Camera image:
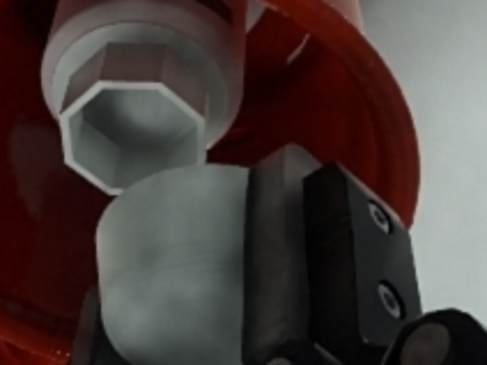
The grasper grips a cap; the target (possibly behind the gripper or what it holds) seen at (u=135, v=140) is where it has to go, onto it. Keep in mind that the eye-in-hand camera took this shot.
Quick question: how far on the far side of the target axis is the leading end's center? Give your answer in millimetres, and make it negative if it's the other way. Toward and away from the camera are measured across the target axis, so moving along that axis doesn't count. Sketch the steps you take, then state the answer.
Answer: Leading end at (206,240), target at (135,140)
Gap along the axis ≈ 29.3 mm
Pushed straight on, it lands at (213,123)
Its miss has a component of 26.2 px towards the camera
Scale that way ≈ 4.66 px/mm
Offset = 26.2 / 4.66 = 5.6 mm
Answer: -5.6
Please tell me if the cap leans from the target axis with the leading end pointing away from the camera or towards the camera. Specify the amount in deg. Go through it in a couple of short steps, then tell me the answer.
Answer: If it were straight, the cap would be seen about 43° from end-on
It's seen about 50° from end-on
Its back end leans 50 - 43 = 7° away from the camera, so its leading end points towards the camera
Answer: Towards, 7°
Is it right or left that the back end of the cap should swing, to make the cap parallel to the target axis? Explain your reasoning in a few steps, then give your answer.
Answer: Leading end at (206,240)
10 mm back along its center line: (209,294)
If it were straight, that would be at (203,289)
The difference has a component of 6.7 px right
At about 7.14 px/mm, that's 6.7 / 7.14 = 0.9 mm
Its back end leans asin(0.9 / 10) = 5° that way, so its leading end points left
Answer: Left
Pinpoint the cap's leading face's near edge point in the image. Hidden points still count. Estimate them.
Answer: (220,164)
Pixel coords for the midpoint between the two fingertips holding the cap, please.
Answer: (231,251)
